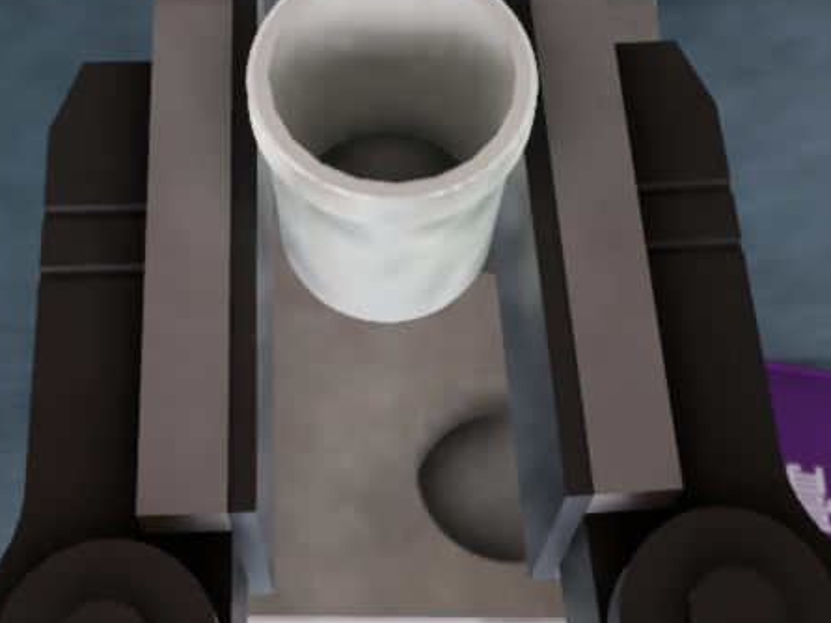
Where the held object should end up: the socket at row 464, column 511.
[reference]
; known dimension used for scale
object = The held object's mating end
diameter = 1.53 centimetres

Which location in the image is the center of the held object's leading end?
(386, 233)

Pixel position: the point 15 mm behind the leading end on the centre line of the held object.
(390, 129)

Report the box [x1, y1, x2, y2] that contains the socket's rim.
[414, 372, 607, 562]

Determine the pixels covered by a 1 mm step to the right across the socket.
10.3

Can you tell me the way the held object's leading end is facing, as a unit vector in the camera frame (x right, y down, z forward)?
[-0.02, 0.49, 0.87]

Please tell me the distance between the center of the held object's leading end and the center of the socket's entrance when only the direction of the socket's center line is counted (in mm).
52 mm

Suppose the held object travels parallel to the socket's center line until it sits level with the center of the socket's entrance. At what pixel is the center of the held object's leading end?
(389, 453)

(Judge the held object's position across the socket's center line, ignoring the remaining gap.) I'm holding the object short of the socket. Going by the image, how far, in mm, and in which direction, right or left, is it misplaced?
12 mm, left

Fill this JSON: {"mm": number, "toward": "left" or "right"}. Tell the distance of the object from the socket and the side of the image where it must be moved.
{"mm": 12, "toward": "right"}

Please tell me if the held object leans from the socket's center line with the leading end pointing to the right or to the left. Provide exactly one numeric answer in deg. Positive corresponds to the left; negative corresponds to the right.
1

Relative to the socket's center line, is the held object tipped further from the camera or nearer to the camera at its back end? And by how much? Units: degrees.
further, 1 deg

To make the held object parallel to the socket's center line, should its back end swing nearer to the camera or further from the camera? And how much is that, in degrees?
nearer, 1 deg
